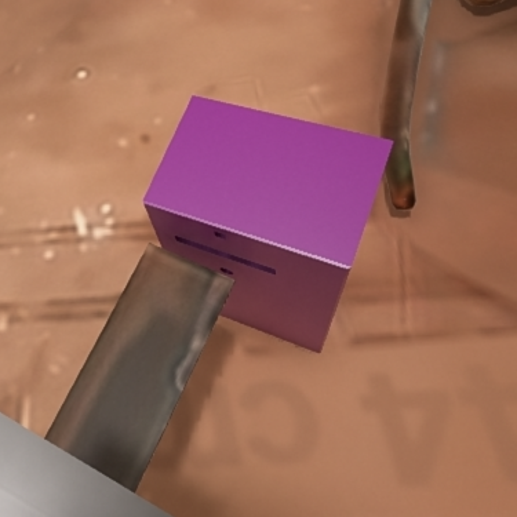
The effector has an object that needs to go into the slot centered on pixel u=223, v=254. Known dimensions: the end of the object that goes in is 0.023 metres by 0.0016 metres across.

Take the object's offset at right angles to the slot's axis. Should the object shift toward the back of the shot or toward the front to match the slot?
Toward the front

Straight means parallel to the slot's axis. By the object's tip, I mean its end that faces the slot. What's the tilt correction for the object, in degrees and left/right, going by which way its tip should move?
3° left

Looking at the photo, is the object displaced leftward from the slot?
Yes
